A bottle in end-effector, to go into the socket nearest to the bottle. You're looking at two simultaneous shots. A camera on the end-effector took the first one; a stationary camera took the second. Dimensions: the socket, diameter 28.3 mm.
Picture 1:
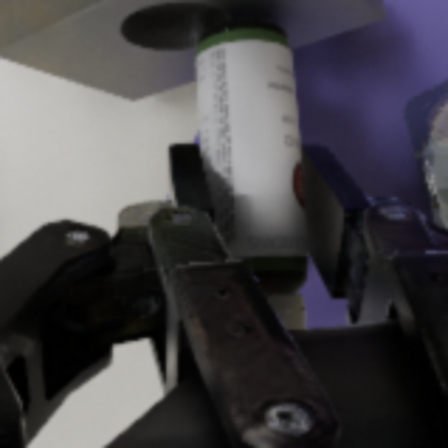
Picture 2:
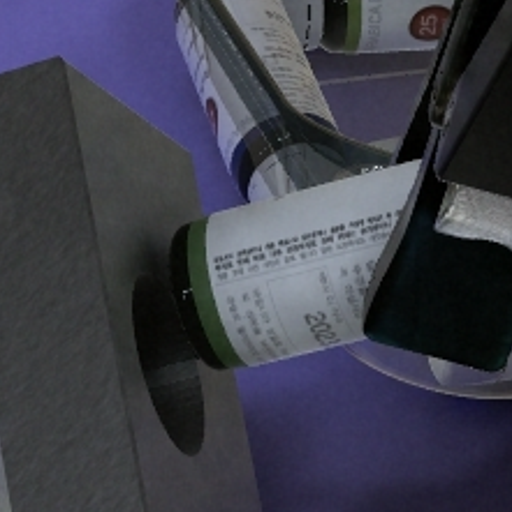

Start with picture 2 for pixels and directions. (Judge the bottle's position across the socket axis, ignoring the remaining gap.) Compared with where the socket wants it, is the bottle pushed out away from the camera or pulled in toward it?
Pushed out

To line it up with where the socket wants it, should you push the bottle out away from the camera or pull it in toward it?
Pull in

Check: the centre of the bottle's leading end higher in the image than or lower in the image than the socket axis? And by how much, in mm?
Higher, 8.3 mm

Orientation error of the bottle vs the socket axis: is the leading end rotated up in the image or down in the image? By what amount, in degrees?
Up, 1°

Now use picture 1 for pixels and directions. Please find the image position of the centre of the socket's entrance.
(176, 27)

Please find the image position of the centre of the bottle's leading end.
(242, 34)

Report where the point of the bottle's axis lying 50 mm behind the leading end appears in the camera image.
(255, 232)

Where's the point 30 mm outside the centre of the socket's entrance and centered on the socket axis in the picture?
(183, 143)

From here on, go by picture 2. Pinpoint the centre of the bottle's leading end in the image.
(191, 300)

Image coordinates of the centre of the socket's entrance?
(169, 363)

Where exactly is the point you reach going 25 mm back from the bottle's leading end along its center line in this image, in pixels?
(347, 260)

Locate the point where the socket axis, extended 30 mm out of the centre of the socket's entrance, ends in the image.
(361, 312)

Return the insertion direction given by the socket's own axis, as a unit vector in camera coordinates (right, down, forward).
[-0.92, 0.26, 0.30]

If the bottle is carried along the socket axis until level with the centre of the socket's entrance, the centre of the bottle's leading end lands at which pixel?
(180, 303)

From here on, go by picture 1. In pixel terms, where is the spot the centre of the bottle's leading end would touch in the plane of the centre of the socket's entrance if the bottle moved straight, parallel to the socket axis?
(241, 27)
